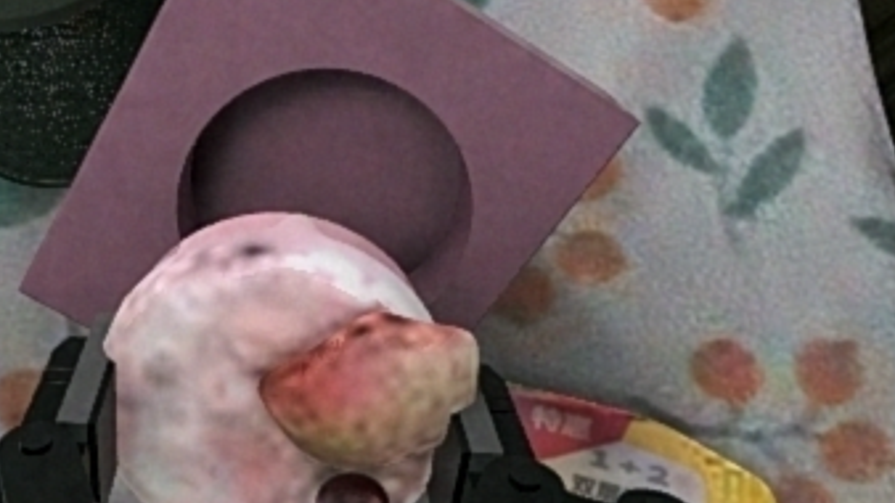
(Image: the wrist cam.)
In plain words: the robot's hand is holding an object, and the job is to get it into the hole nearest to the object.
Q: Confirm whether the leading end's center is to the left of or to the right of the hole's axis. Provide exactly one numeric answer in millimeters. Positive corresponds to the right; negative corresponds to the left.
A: -7.4

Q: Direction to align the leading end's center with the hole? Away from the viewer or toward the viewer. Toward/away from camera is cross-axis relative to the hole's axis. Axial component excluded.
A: Toward
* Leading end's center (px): (278,348)
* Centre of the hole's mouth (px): (322,217)
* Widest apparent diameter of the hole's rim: 296 px
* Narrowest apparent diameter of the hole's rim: 276 px
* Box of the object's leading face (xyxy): [133, 210, 428, 467]
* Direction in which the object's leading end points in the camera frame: [0.09, -0.46, 0.88]
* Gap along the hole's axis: 34.8 mm
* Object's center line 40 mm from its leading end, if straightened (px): (265,462)
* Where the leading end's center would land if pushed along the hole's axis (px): (286,278)
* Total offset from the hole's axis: 18.1 mm
